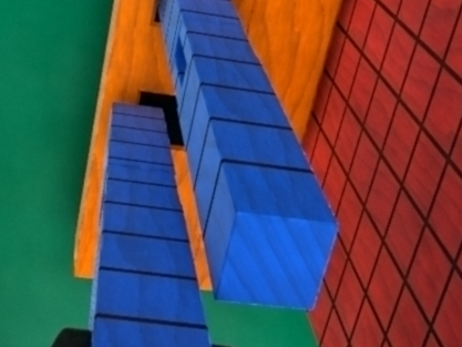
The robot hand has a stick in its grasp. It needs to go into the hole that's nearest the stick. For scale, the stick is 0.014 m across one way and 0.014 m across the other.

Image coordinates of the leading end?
(134, 129)

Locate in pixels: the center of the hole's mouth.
(163, 120)

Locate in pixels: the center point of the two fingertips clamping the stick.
(146, 344)

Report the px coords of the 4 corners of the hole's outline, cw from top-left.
(139, 90), (197, 98), (186, 149), (130, 142)

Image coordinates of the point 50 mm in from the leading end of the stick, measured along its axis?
(136, 184)

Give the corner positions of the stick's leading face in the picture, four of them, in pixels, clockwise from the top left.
(112, 101), (162, 108), (155, 156), (105, 150)

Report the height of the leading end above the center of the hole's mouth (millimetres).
4 mm

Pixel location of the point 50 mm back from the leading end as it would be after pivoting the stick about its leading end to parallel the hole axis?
(141, 230)

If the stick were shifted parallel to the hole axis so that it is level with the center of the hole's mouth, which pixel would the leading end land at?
(133, 122)

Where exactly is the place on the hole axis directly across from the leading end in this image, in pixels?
(164, 127)

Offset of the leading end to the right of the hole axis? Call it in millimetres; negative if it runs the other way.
-8

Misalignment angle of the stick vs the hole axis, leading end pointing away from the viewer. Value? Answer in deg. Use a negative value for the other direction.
13

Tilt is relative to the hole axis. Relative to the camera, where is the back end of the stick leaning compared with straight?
Toward the camera

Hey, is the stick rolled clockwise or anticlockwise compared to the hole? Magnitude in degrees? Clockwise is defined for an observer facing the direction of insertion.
Anticlockwise, 1°

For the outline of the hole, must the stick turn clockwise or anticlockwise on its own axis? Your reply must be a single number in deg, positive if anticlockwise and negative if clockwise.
-1
